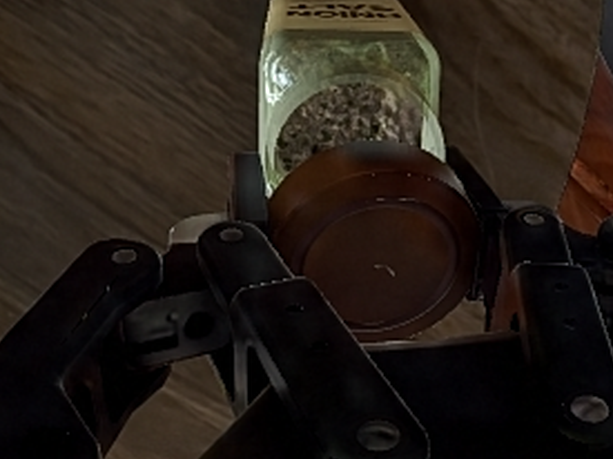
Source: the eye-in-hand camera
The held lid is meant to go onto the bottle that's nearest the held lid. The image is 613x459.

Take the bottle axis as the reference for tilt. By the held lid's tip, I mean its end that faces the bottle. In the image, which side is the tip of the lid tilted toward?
Left

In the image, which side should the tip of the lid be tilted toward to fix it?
Right

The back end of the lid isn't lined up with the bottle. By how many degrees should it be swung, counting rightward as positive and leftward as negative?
-4°

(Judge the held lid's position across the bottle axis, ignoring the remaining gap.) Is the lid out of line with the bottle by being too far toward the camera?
No

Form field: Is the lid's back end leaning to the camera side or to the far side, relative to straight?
The back end leans 8° to the far side.

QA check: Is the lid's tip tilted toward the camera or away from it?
The tip is tilted 8° toward the camera.
